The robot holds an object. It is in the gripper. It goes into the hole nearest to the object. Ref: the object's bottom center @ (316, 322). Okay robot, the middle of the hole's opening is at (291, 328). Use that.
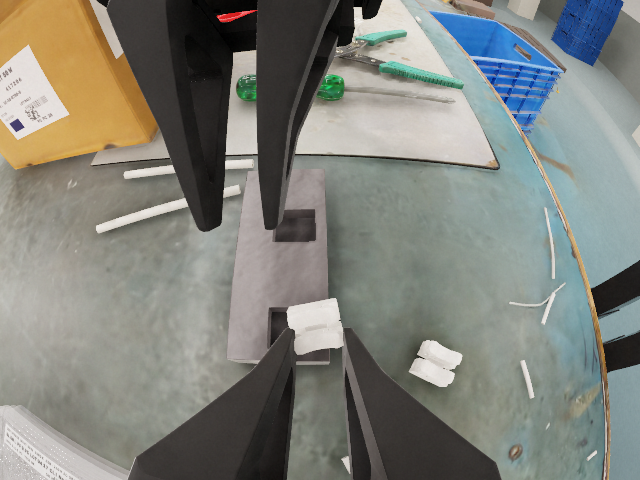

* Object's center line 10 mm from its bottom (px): (315, 329)
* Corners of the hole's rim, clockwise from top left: (268, 307), (316, 307), (316, 349), (266, 348)
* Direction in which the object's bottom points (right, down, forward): [0.02, 0.02, 1.00]
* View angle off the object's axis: 15 deg
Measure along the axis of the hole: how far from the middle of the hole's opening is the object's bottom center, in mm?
Can't tell exactly from nearly end-on: roughly 1 to 14 mm. A look from the side would help.
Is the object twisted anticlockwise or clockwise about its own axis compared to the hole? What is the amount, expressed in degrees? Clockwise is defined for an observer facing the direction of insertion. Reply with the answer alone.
Anticlockwise, 11 deg
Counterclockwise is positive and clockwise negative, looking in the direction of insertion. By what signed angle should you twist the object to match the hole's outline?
-11°
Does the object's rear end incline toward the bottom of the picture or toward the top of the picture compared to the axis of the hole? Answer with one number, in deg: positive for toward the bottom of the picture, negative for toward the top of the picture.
27
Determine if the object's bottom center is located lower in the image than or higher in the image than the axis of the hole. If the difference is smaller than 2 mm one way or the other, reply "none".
none
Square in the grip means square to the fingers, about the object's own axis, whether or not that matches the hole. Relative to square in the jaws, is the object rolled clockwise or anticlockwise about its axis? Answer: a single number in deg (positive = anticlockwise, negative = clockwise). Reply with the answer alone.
11
